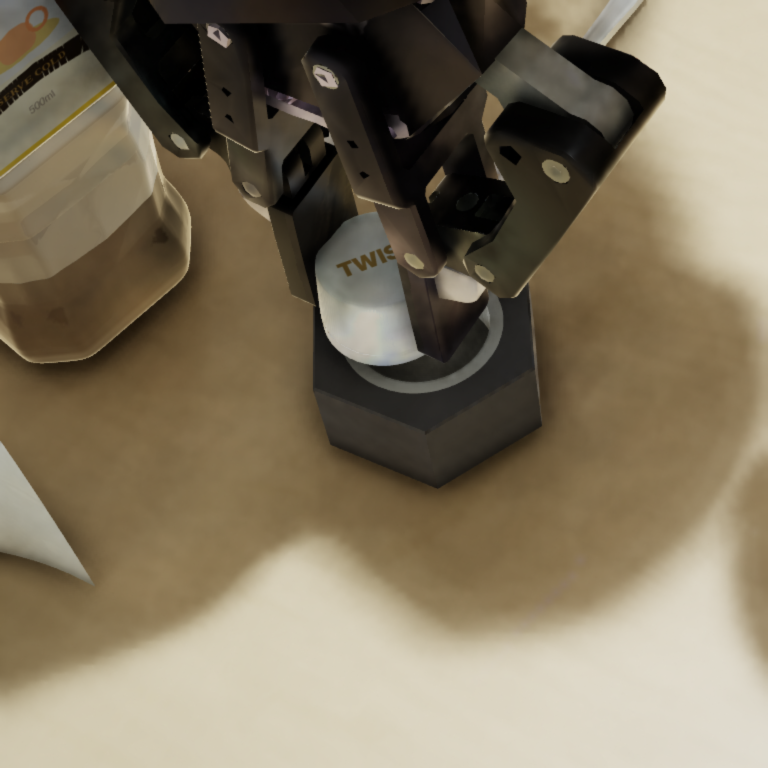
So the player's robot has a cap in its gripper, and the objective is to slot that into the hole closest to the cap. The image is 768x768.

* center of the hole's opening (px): [421, 325]
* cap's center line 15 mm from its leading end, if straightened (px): [380, 276]
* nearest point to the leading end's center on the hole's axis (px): [419, 317]
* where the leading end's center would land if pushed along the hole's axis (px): [390, 321]

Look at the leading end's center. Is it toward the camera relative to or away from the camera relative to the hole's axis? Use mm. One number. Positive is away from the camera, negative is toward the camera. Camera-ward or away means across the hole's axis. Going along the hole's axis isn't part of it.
3
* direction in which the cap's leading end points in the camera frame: [0.11, 0.56, 0.82]
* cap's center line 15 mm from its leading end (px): [381, 274]

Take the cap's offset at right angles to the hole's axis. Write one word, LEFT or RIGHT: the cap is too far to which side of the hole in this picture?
LEFT

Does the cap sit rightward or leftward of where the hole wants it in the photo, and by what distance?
Leftward, 7 mm
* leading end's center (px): [388, 312]
